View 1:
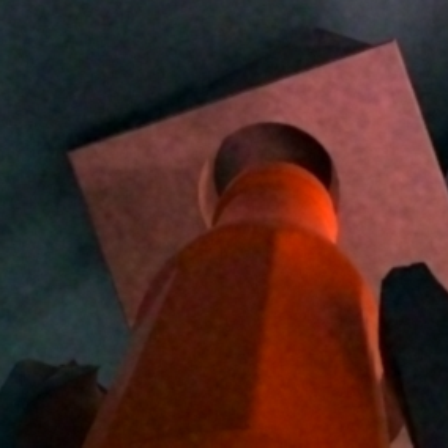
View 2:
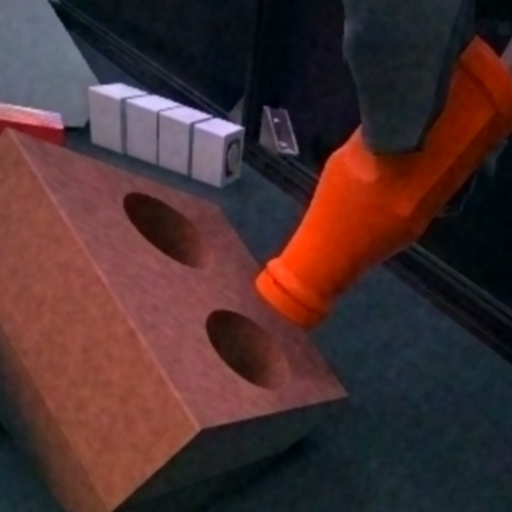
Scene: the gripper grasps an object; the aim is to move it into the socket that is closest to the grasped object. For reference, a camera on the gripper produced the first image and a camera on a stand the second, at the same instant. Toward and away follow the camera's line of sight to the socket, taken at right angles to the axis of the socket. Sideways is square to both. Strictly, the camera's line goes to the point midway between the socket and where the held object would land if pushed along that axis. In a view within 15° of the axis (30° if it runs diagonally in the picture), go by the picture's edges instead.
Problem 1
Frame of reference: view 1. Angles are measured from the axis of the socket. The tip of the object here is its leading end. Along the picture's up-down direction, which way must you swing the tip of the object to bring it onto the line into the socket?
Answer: Downward
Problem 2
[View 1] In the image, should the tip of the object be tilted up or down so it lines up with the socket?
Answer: down
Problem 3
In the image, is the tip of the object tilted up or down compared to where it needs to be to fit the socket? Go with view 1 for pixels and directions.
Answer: up
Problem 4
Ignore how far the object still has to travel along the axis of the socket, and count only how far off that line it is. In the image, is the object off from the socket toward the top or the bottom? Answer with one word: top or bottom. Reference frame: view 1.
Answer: bottom
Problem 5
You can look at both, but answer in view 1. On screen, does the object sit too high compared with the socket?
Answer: No
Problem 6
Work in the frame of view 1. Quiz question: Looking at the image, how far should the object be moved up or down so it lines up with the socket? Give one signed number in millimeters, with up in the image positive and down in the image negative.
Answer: +1 mm
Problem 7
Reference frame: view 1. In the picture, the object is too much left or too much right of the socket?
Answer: Too much right
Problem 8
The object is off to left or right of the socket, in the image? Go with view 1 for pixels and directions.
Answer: Right
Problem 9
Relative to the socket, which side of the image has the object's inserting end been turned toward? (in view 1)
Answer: Right
